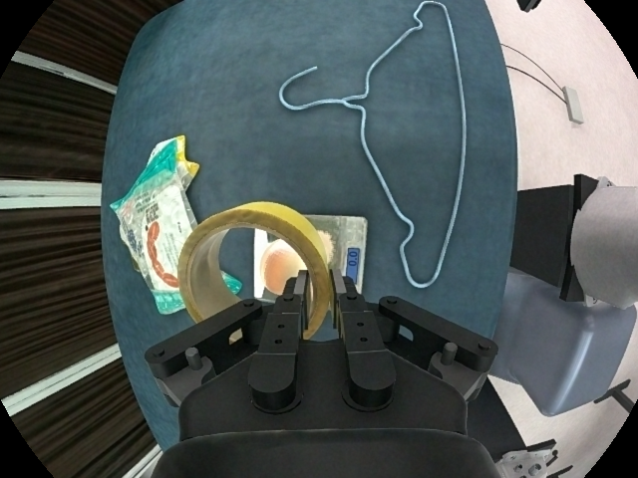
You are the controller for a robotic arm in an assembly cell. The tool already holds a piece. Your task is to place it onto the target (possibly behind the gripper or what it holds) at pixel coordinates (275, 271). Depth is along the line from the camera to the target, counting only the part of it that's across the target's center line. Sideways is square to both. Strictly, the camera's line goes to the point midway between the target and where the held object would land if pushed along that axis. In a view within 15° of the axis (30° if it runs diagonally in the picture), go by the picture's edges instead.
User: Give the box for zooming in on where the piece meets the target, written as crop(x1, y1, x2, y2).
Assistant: crop(140, 200, 340, 400)
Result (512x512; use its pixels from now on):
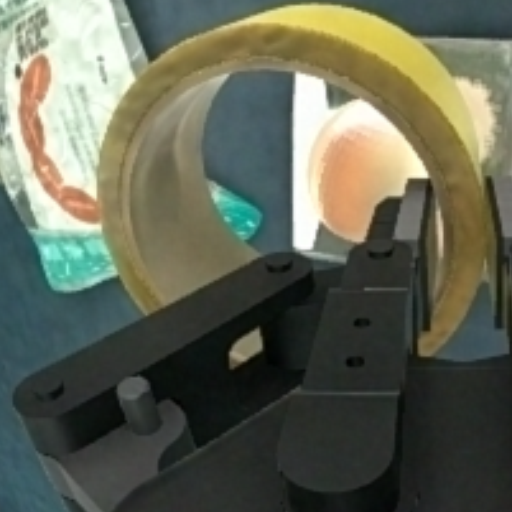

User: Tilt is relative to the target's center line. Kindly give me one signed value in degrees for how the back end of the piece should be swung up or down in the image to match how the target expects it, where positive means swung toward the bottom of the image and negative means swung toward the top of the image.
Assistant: -12°

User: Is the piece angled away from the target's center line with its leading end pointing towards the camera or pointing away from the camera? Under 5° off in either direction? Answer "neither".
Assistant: away
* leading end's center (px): (319,164)
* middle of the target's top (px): (348,182)
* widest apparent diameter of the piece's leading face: 313 px
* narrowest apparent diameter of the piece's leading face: 289 px
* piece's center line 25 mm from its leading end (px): (301,193)
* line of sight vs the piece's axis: 23°
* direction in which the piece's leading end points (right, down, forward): [0.00, -0.23, 0.97]
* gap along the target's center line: 22.8 mm
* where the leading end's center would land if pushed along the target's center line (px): (346,151)
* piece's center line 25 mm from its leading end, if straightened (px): (283,182)
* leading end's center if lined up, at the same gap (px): (321,198)
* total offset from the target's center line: 11.2 mm
